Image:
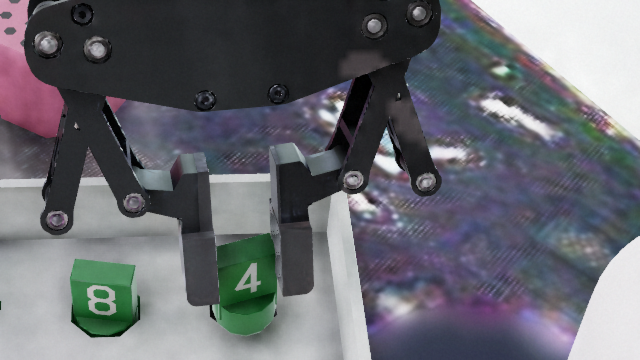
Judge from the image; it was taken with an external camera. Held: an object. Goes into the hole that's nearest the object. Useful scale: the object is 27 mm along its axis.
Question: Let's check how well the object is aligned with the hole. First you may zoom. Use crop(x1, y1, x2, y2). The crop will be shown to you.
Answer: crop(170, 200, 330, 360)
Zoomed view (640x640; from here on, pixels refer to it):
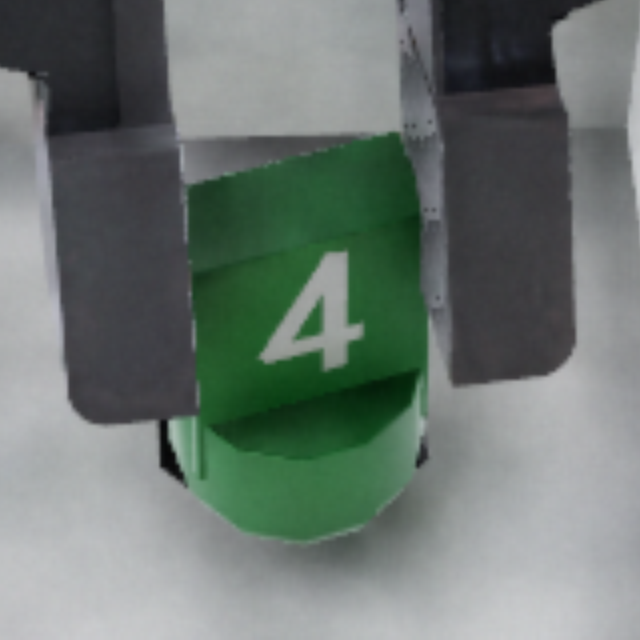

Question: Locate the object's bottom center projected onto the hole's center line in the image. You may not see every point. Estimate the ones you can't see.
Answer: (292, 388)

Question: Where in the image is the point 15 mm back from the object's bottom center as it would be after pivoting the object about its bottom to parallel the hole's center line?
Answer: (305, 315)

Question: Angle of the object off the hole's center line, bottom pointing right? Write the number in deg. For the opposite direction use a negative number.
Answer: +2

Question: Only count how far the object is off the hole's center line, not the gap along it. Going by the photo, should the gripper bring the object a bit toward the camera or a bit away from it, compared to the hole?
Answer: A bit away from the camera, 5.2 mm.

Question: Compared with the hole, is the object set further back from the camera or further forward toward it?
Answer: Further forward

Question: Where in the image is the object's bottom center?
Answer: (297, 453)

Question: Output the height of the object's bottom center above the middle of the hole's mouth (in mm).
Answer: 3.3

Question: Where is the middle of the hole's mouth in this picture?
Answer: (290, 417)

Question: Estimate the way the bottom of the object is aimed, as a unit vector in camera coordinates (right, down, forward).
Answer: [-0.04, 0.65, 0.76]

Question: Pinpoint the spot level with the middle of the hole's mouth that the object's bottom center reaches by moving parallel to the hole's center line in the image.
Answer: (296, 482)
